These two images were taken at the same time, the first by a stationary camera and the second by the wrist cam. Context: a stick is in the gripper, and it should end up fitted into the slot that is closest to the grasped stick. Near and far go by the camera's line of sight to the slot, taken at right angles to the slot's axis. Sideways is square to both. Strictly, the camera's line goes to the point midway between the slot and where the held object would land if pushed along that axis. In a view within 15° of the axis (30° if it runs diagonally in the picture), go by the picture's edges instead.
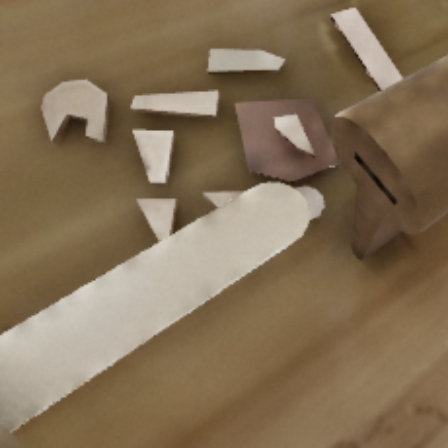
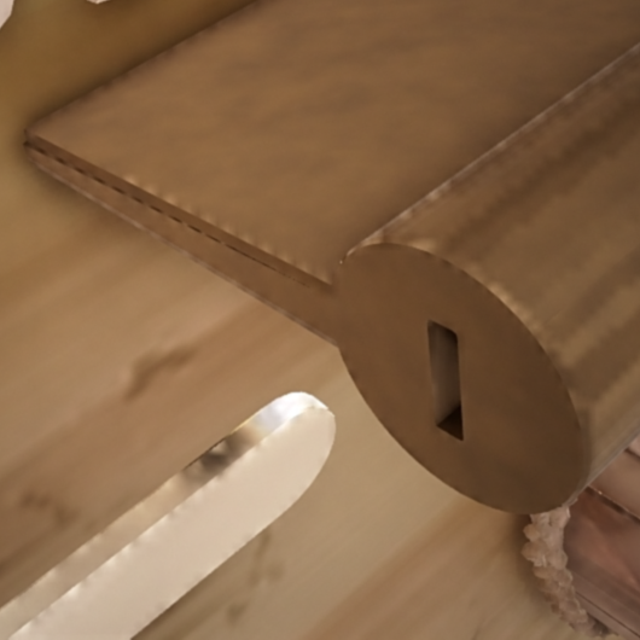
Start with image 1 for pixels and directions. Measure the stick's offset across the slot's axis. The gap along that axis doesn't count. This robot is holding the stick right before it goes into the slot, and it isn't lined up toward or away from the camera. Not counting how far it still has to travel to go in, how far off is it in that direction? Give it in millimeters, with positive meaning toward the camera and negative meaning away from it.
-1.9 mm
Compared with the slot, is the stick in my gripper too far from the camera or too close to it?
It's too far from the camera.
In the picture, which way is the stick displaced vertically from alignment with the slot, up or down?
Up
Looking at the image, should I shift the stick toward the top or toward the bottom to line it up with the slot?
Shift it toward the bottom of the image.
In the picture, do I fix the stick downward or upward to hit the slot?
Fix it downward in the picture.
